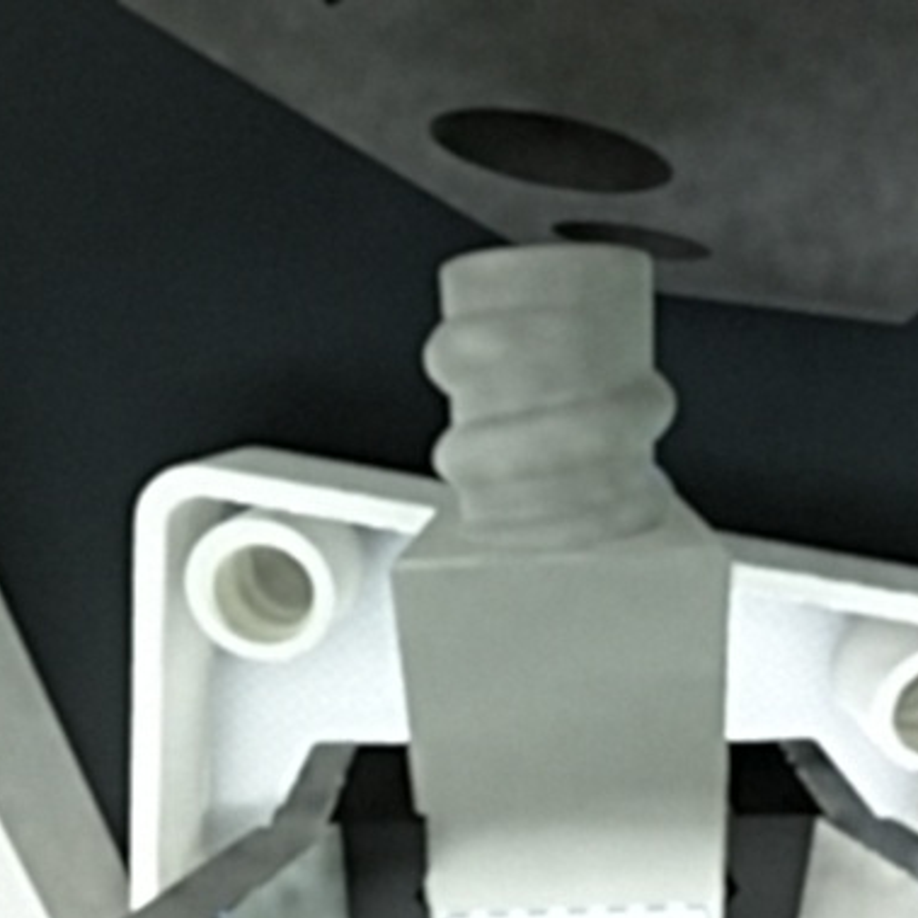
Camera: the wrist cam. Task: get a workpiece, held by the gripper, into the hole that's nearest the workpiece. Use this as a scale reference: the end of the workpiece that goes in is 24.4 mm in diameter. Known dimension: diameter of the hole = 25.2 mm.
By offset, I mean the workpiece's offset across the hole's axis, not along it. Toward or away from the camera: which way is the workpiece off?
Toward the camera
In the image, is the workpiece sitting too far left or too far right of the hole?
Right
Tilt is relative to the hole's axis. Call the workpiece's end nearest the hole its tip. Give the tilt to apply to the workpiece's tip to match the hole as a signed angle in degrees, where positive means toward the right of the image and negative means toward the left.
+12°
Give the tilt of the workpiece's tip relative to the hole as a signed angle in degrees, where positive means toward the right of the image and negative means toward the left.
-12°
